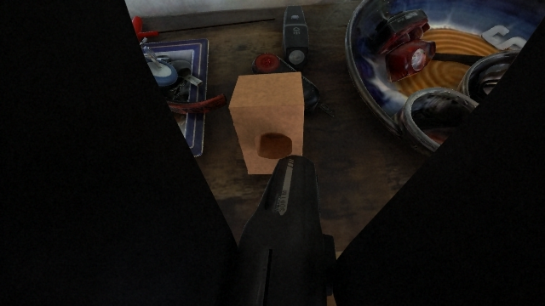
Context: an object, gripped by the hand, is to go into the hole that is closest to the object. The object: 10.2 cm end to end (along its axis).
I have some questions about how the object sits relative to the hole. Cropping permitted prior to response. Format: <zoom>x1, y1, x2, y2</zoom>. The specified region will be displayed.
<zoom>210, 66, 450, 306</zoom>
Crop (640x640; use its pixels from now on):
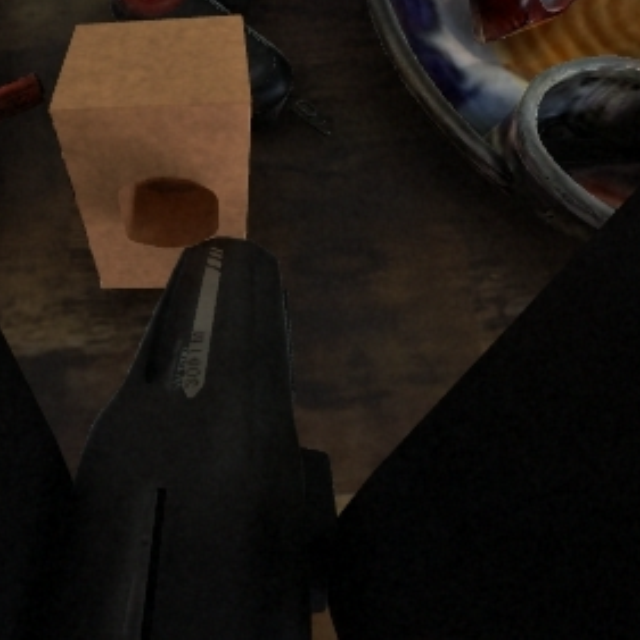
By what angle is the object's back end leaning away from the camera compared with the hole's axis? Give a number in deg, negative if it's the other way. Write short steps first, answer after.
If it were straight, the object would be seen about 53° from end-on
It's seen about 33° from end-on
Its back end leans 53 - 33 = 20° closer to the camera, so its leading end points farther from the camera
Answer: -20
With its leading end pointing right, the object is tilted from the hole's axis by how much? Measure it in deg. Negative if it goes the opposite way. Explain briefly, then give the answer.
Leading end at (227, 279)
50 mm back along its center line: (209, 425)
If it were straight, that would be at (235, 478)
The difference has a component of 29.2 px left
At about 5.24 px/mm, that's 29.2 / 5.24 = 5.6 mm
Its back end leans asin(5.6 / 50) = 6° that way, so its leading end points right
Answer: 6
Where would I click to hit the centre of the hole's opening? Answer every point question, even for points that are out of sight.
(166, 214)
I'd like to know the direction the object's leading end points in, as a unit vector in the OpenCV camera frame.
[0.16, -0.46, 0.87]
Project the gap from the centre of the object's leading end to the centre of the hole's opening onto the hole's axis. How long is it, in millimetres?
24.6 mm
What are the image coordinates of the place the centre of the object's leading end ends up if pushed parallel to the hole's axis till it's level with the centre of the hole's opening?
(224, 212)
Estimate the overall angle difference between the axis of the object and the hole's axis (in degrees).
22
